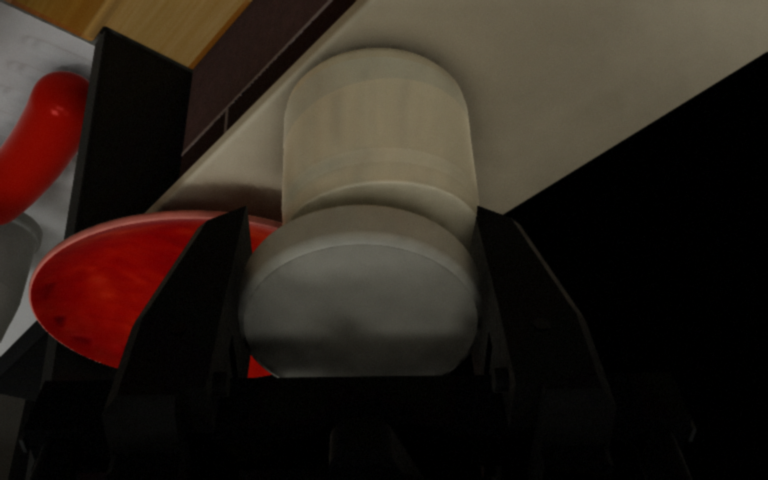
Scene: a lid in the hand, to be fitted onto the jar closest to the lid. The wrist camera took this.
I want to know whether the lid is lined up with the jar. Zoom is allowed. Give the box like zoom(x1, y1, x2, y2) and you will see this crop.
zoom(50, 90, 440, 480)
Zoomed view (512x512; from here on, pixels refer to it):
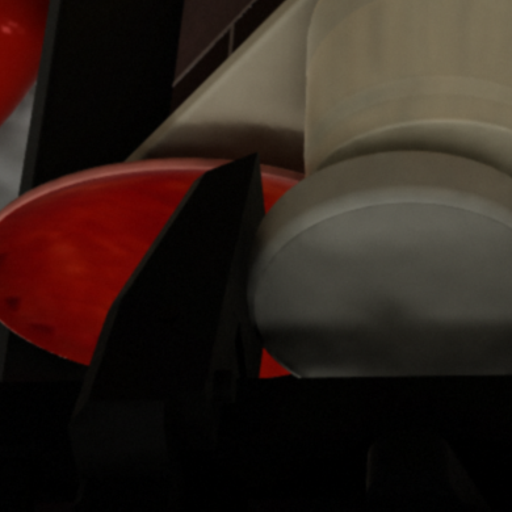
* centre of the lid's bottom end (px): (408, 267)
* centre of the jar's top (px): (436, 201)
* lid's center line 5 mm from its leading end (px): (408, 293)
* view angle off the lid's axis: 47°
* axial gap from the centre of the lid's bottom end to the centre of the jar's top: 1.09 cm
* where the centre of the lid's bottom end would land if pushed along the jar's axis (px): (406, 203)

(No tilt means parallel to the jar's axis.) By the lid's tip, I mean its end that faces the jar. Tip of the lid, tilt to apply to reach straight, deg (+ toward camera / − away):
14°
